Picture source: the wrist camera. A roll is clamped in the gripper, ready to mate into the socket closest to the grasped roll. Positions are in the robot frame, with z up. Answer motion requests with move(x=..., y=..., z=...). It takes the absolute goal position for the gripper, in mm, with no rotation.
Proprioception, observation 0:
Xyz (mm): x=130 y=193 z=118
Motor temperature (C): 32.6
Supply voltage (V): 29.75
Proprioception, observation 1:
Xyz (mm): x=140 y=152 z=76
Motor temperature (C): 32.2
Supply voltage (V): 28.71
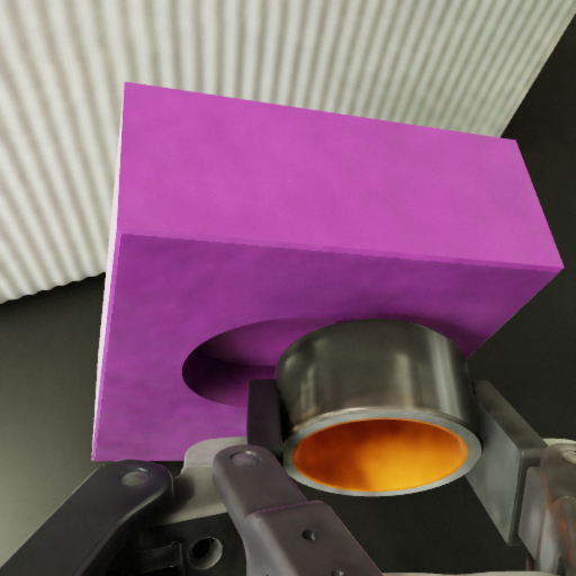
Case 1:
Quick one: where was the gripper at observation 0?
x=130 y=193 z=118

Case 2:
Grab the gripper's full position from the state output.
x=140 y=152 z=76
